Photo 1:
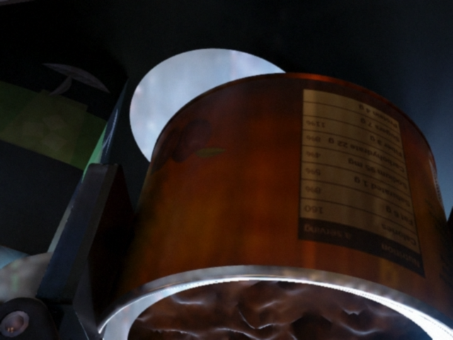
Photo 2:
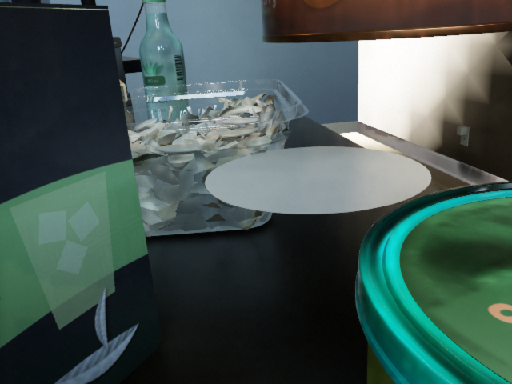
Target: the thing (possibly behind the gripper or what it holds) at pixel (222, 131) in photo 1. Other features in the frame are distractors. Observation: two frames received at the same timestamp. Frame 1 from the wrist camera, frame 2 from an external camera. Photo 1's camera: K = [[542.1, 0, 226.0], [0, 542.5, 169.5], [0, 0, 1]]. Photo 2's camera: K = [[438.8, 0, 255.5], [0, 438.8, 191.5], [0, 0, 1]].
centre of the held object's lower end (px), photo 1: (288,188)
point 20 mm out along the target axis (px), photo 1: (214,167)
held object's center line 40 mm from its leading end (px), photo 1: (282,303)
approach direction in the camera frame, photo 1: [0.13, -0.69, 0.72]
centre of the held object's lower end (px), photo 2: (395,33)
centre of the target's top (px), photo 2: (314,172)
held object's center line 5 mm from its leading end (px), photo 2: (396,16)
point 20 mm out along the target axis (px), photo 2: (312,111)
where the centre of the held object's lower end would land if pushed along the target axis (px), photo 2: (391,159)
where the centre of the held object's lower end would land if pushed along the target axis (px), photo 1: (293,107)
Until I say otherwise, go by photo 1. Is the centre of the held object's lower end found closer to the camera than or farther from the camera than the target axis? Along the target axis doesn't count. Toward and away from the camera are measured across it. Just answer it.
closer
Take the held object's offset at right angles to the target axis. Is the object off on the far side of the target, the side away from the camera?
No
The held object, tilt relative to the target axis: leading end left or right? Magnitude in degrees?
left, 1°
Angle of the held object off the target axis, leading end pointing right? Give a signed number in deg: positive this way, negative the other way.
-1
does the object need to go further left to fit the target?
yes
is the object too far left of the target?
no
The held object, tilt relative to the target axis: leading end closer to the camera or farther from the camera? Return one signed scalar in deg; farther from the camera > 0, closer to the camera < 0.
-1
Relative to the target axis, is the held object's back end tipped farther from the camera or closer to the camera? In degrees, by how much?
farther, 1°
